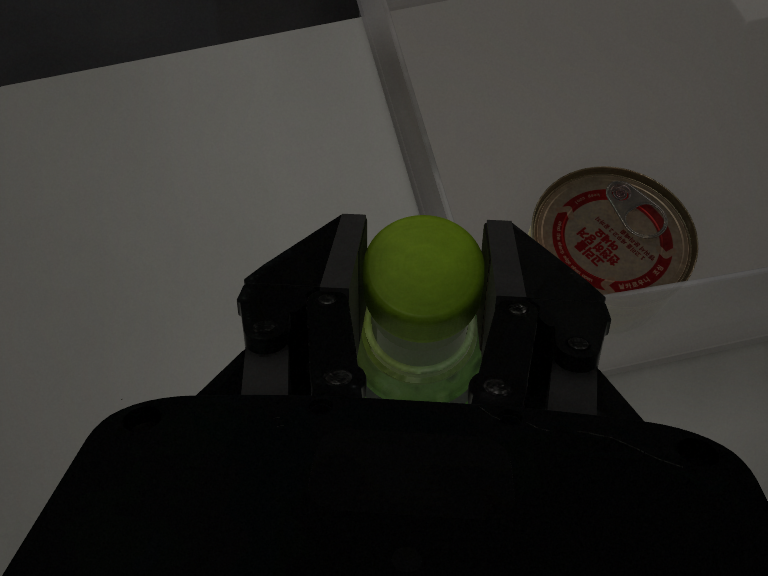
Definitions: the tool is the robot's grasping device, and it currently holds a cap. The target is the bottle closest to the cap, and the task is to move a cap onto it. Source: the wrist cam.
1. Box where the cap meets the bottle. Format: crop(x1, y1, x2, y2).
crop(310, 170, 520, 380)
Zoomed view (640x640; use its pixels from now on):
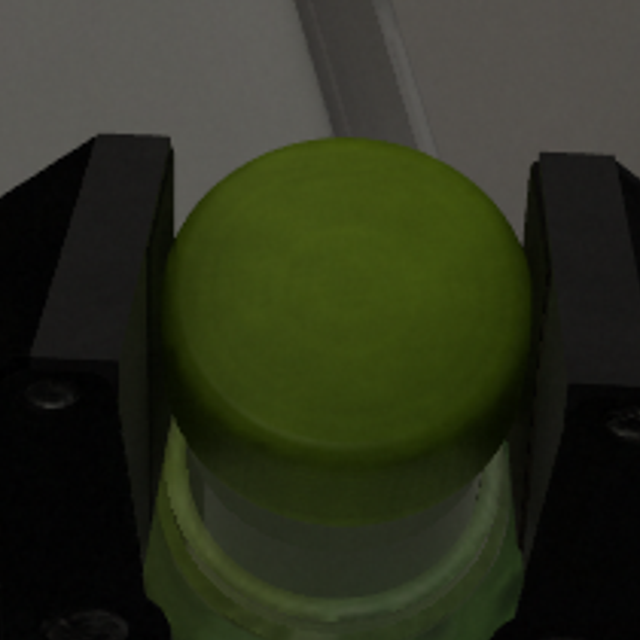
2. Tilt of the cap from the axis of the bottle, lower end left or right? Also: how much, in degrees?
Right, 1°
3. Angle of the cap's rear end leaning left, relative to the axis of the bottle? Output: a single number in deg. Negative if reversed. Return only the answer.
1
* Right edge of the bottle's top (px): (494, 420)
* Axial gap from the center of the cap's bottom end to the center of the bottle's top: 2.3 mm
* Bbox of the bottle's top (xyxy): [184, 272, 493, 553]
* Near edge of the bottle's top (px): (327, 553)
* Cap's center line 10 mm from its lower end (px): (346, 303)
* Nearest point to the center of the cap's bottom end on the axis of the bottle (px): (339, 396)
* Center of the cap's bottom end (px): (343, 358)
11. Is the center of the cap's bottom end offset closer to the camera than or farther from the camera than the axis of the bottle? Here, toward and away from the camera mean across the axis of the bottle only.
Farther
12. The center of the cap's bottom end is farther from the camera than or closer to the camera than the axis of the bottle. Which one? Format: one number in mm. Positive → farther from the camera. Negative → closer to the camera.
3.5
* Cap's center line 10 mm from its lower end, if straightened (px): (347, 301)
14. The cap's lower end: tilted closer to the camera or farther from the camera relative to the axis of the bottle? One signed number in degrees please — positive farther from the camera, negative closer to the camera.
1
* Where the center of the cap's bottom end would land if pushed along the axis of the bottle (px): (342, 370)
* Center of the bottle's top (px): (338, 408)
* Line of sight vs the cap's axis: 26°
